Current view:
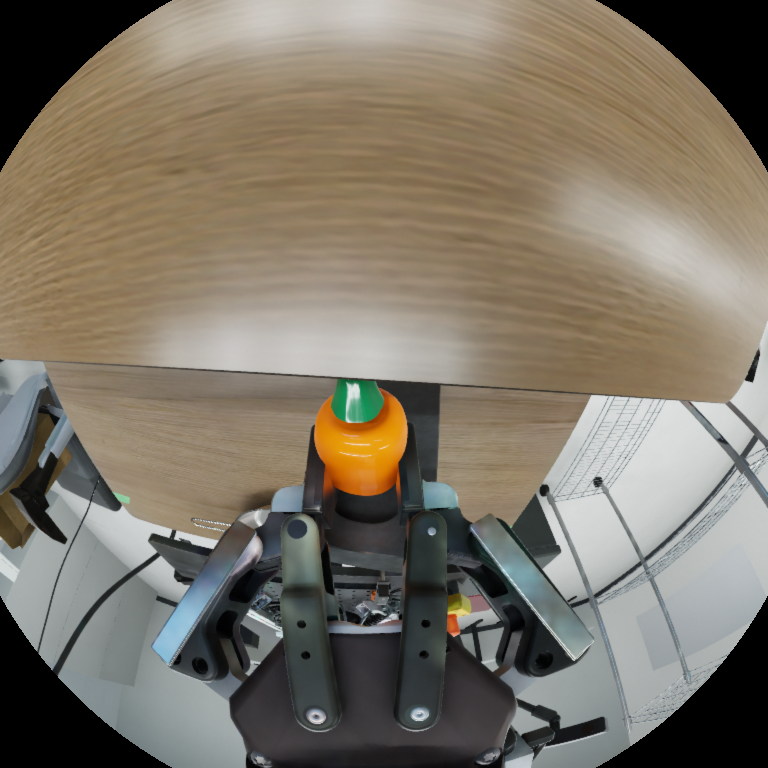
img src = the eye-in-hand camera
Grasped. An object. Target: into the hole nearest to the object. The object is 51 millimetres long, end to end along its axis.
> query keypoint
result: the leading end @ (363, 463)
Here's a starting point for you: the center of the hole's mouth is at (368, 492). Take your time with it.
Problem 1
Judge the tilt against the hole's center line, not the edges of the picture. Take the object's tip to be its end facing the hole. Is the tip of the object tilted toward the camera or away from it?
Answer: away
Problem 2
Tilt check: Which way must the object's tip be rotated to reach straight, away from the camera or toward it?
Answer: The tip must be rotated 12° toward the camera.
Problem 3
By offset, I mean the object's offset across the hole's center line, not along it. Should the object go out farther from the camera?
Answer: Yes
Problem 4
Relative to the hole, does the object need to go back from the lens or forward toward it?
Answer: Back from the lens, 2.8 mm.
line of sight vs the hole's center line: 37°
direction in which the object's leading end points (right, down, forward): [0.01, 0.71, 0.70]
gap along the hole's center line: 24.8 mm
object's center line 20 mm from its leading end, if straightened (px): (359, 428)
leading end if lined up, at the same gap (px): (364, 458)
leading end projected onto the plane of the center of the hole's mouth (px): (368, 497)
